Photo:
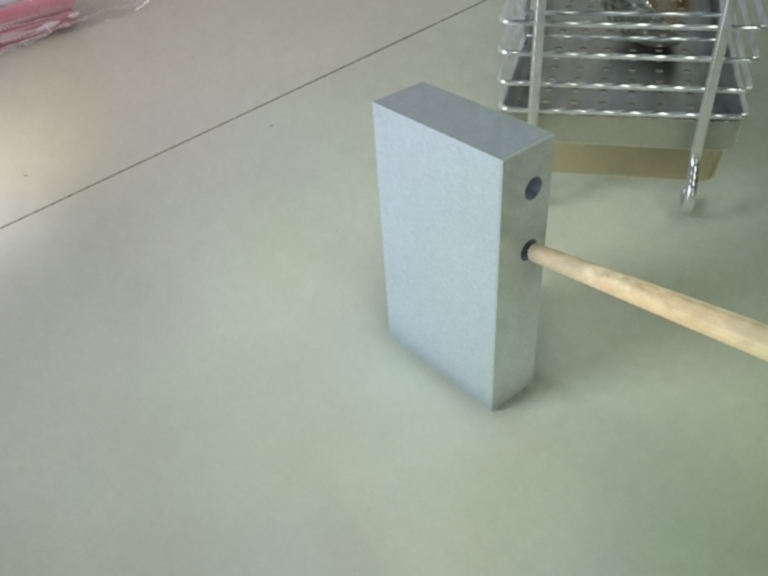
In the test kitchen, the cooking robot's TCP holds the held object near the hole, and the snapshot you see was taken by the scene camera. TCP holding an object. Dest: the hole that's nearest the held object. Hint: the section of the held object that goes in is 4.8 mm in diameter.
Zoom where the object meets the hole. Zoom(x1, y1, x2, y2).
zoom(510, 180, 660, 330)
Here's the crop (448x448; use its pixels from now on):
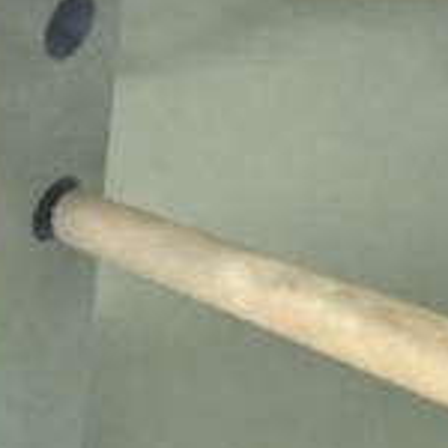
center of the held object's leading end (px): (70, 214)
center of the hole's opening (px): (56, 209)
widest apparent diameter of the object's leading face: 56 px
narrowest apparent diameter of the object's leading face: 36 px
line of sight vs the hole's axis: 59°
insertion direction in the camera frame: [-0.64, -0.45, 0.63]
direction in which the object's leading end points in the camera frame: [-0.58, -0.32, 0.75]
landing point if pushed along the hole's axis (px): (44, 200)
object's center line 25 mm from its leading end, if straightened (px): (347, 363)

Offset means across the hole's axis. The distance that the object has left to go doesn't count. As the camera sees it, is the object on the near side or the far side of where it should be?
the near side

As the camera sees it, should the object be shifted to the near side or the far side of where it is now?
the far side

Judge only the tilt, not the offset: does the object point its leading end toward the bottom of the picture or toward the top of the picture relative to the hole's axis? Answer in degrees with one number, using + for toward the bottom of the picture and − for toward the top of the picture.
6

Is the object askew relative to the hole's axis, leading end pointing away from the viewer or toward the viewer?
away

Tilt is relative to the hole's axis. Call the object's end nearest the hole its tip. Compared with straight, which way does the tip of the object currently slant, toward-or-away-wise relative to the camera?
Away from the camera
